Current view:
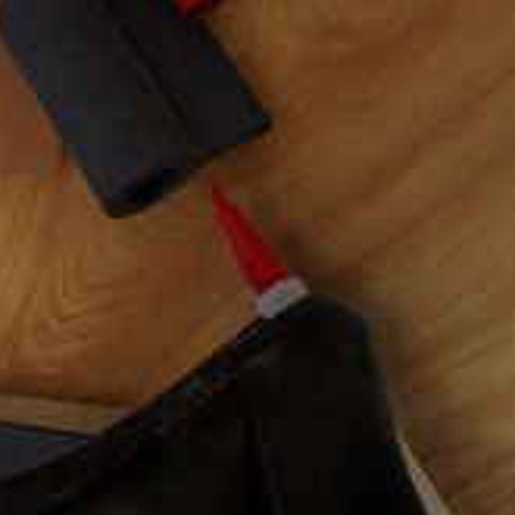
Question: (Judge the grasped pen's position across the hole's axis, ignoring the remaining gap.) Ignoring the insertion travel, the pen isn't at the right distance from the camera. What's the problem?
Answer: It's too far from the camera.
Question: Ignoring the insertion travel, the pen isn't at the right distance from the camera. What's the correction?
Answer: Bring it closer to the camera.
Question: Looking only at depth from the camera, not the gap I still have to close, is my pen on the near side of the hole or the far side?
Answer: It's on the far side.
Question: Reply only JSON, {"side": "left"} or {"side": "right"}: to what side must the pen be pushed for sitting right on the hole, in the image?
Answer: {"side": "left"}
